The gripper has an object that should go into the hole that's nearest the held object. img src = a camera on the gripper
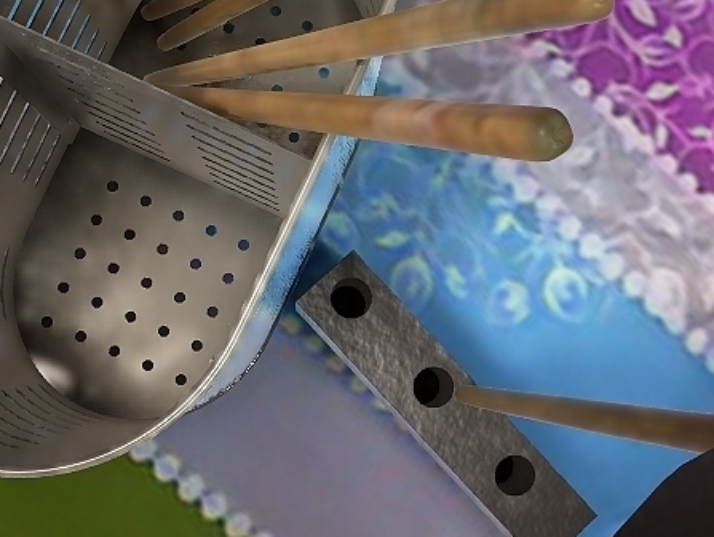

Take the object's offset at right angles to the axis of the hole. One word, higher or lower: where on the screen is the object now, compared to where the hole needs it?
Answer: lower

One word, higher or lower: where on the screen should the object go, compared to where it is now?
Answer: higher

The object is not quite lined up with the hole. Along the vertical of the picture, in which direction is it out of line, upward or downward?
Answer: Downward

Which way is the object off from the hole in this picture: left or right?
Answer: right

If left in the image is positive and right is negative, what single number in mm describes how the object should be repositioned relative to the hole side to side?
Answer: +6.7 mm

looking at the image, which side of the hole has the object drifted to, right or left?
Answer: right

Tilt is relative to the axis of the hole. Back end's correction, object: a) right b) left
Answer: b
